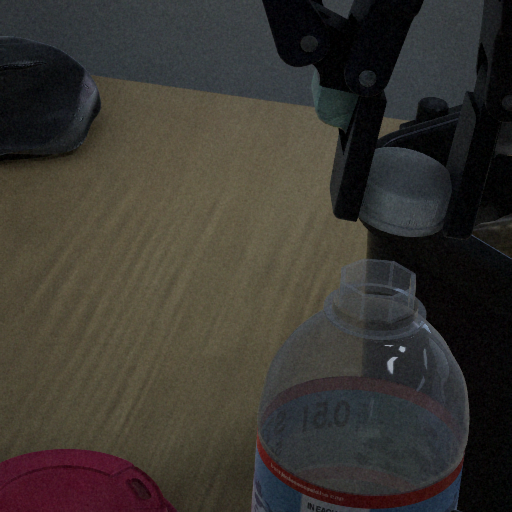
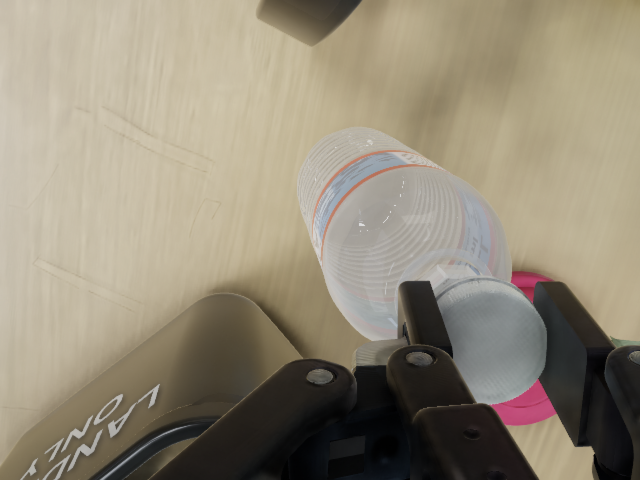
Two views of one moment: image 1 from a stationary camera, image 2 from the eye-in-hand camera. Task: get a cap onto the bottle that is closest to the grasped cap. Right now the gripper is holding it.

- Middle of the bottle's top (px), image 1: [378, 278]
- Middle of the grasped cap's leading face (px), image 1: [397, 208]
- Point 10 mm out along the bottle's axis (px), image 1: [381, 248]
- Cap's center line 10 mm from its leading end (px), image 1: [405, 179]
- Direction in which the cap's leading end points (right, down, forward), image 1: [-0.20, 0.81, 0.55]
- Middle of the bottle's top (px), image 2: [456, 311]
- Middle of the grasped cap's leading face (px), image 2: [478, 332]
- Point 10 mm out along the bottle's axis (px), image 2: [467, 324]
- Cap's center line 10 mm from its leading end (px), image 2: [487, 346]
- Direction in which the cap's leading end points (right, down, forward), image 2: [0.03, -0.19, 0.98]
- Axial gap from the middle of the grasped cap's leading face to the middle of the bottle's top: 2.62 cm
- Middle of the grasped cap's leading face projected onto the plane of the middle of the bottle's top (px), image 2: [448, 295]
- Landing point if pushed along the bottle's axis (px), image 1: [388, 287]
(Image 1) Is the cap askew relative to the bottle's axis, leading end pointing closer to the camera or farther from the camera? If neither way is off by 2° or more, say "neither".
Farther
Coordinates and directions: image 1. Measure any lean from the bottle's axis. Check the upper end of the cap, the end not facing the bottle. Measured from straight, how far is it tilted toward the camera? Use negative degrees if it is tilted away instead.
4°
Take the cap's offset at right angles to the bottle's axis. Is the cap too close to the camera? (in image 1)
Yes.
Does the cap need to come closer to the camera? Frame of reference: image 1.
No.
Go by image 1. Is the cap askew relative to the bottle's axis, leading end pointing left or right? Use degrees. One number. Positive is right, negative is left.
-8
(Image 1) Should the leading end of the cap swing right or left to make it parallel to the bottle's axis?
Right
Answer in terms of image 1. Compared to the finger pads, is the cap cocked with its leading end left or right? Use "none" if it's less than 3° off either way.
none
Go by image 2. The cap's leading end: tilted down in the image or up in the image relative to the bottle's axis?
Down
